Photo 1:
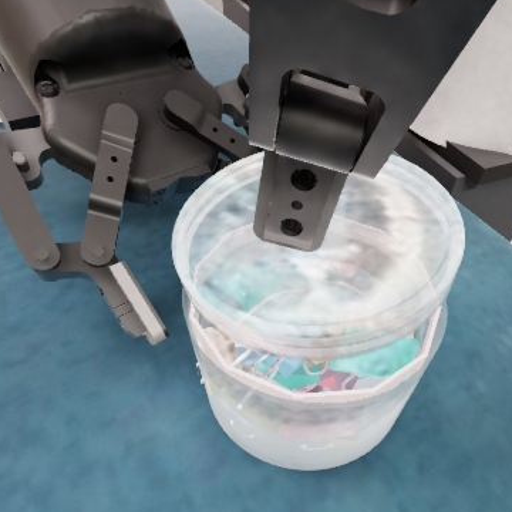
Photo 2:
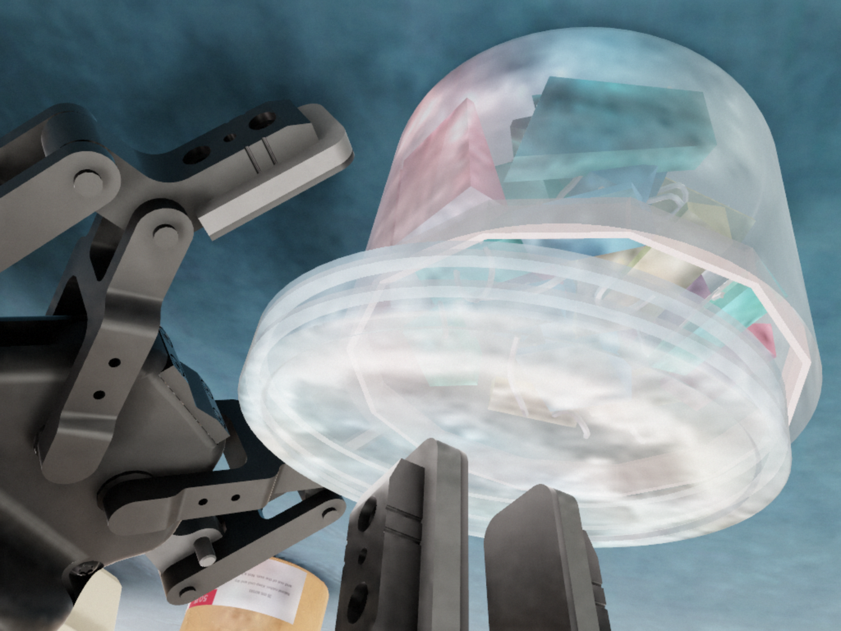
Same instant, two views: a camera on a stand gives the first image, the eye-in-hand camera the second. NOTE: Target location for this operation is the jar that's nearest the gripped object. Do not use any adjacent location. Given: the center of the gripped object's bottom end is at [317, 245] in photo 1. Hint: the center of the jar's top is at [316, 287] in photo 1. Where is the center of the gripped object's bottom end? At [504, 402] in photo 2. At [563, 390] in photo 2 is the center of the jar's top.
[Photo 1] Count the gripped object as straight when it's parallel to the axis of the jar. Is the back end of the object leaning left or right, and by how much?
Left, 6°
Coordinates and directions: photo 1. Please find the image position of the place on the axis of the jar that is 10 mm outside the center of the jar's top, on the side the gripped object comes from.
[319, 267]
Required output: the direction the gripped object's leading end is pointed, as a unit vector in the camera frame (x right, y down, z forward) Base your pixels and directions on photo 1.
[0.04, 0.58, 0.81]
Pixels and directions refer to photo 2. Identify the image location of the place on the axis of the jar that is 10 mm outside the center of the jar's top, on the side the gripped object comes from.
[561, 431]
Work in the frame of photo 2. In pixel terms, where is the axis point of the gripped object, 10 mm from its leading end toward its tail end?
[498, 449]
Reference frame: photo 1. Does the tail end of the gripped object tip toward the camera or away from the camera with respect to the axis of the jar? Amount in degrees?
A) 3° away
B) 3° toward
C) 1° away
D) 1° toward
B
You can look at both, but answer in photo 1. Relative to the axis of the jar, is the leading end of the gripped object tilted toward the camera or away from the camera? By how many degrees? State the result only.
3° away
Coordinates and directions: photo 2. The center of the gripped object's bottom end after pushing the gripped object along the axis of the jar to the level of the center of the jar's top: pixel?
[508, 367]
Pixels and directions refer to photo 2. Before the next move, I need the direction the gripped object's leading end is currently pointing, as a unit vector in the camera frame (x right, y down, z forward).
[0.18, -0.83, 0.53]
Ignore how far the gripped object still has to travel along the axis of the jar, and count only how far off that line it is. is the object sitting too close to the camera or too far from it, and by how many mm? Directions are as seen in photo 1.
too far from the camera, 13.3 mm
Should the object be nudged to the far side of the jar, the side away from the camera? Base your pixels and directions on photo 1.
No
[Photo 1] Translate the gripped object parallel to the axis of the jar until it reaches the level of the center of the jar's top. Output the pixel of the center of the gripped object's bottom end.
[315, 262]
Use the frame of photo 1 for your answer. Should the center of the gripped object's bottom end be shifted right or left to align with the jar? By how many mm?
1.7 mm right
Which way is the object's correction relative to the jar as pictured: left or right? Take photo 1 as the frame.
Right
